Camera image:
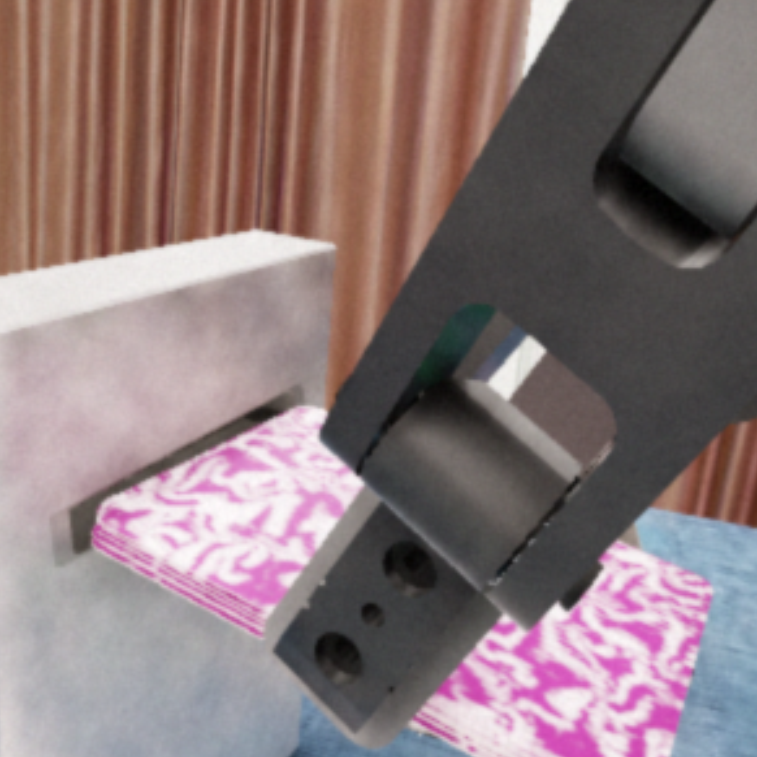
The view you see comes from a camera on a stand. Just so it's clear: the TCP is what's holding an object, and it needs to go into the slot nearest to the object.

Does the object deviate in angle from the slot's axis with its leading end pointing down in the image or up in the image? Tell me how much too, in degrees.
up, 8.6°
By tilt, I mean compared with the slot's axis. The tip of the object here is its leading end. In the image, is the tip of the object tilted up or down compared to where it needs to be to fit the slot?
up
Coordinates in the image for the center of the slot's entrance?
(204, 457)
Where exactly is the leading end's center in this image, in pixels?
(210, 457)
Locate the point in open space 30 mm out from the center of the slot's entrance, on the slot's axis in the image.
(349, 499)
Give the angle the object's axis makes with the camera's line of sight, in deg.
59.6°
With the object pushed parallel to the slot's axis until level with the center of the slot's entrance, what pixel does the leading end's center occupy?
(203, 455)
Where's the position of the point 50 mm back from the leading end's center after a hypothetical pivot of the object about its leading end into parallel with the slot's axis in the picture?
(464, 531)
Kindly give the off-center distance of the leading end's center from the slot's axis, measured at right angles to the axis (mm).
0.6 mm
